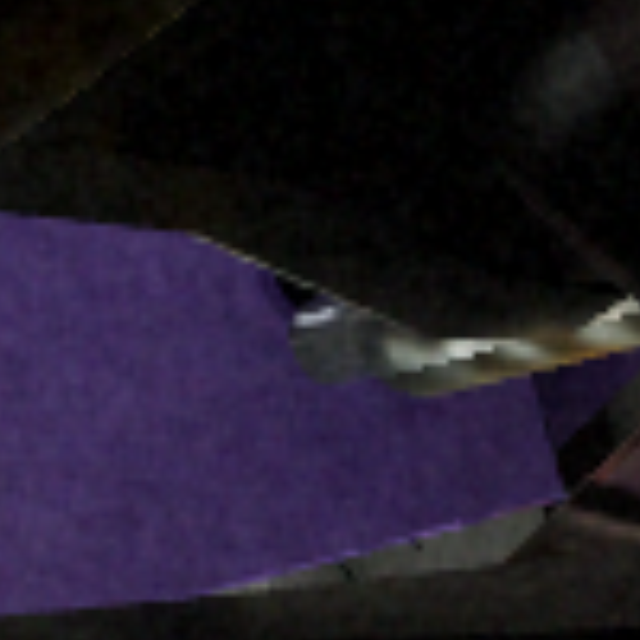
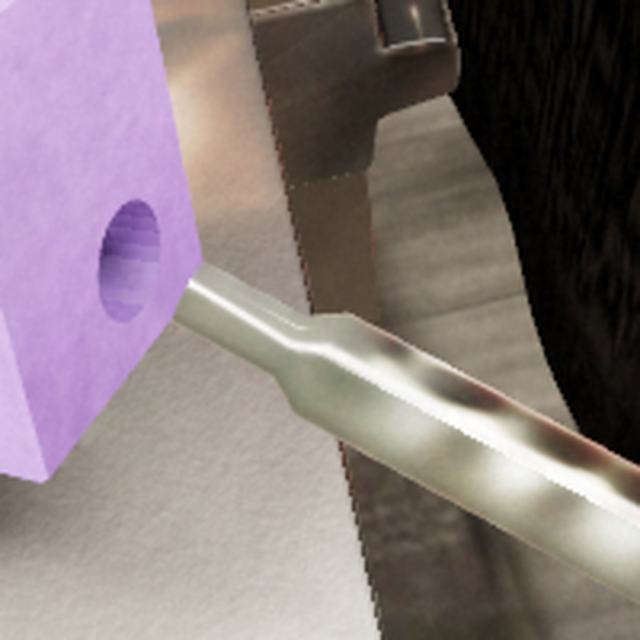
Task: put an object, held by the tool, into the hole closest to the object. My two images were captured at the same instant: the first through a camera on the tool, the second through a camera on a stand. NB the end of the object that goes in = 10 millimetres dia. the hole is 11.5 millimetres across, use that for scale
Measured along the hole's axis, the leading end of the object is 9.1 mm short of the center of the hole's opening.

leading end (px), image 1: (332, 340)
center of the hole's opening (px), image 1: (341, 255)
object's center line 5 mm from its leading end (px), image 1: (365, 331)
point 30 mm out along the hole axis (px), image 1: (334, 262)
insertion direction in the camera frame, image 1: [-0.10, 0.14, 0.98]
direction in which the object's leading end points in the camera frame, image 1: [-0.51, 0.27, 0.81]
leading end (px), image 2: (188, 291)
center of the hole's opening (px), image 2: (129, 261)
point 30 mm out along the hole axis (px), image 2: (439, 311)
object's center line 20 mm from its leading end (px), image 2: (394, 403)
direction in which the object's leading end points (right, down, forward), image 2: [-0.86, -0.46, 0.22]
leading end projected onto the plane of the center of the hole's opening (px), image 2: (100, 277)
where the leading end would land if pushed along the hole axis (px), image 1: (335, 335)
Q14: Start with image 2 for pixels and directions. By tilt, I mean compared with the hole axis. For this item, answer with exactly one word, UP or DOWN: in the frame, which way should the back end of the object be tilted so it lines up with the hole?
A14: UP
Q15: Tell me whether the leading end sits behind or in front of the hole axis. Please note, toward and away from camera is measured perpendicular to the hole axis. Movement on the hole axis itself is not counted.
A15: in front
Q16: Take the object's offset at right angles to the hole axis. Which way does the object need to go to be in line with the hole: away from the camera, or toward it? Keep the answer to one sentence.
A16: It needs to go away from the camera.
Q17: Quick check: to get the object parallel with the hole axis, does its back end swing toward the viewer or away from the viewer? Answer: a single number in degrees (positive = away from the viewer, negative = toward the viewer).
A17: -19
